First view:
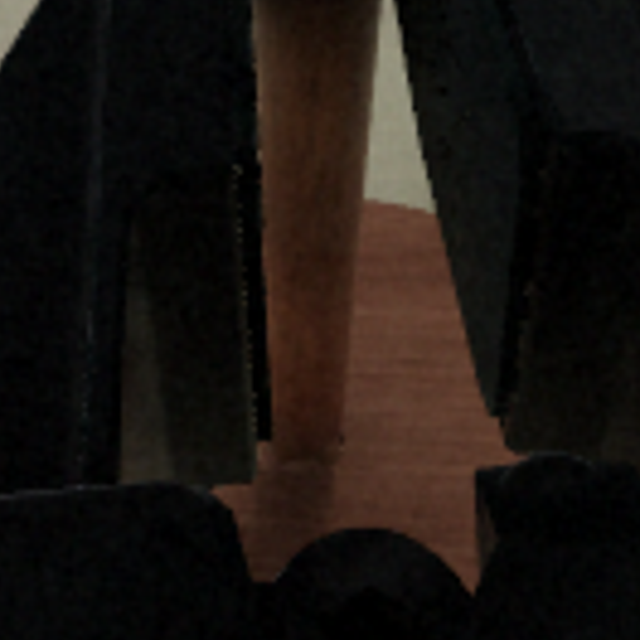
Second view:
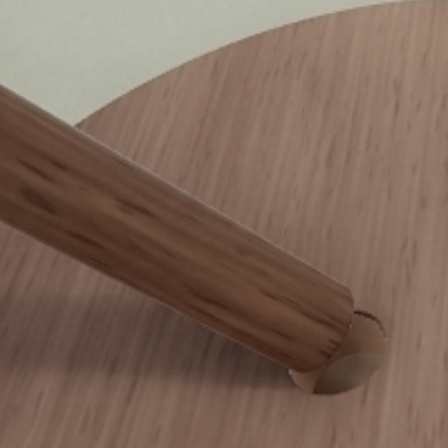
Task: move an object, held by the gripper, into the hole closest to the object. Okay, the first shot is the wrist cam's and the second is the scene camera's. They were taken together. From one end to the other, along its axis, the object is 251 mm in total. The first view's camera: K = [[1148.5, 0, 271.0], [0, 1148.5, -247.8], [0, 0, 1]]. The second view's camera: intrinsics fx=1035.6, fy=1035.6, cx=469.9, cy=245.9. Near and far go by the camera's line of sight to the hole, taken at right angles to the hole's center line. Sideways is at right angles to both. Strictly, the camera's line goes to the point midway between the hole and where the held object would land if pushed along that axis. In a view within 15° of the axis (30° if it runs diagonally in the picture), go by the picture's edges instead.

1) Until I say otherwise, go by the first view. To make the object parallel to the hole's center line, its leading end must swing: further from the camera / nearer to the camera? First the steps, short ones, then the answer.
If it were straight, the object would be seen about 48° from end-on
It's seen about 15° from end-on
Its top leans 48 - 15 = 33° nearer to the camera, so its leading end points further from the camera
So: nearer
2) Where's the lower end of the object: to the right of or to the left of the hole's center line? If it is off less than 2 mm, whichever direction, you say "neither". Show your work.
Leading end at [308, 413], hole at [304, 440]
Gap along the axis ≈ 5.2 mm
Pushed straight in, it lands at [308, 439]
Its miss has a component of 4.0 px to the right
Scale that way ≈ 5.8 px/mm
Offset = 4.0 / 5.8 = 0.7 mm
So: neither
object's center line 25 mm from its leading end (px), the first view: [309, 367]
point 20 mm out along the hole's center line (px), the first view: [303, 339]
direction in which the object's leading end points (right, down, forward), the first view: [0.02, 0.70, 0.71]
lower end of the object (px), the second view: [324, 330]
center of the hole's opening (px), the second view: [335, 349]
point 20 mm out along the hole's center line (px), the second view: [283, 247]
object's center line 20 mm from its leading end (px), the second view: [184, 254]
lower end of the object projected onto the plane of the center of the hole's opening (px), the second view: [336, 353]
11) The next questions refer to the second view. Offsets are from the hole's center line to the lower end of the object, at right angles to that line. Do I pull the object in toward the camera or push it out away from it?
Push it out away from the camera, 0.7 mm.
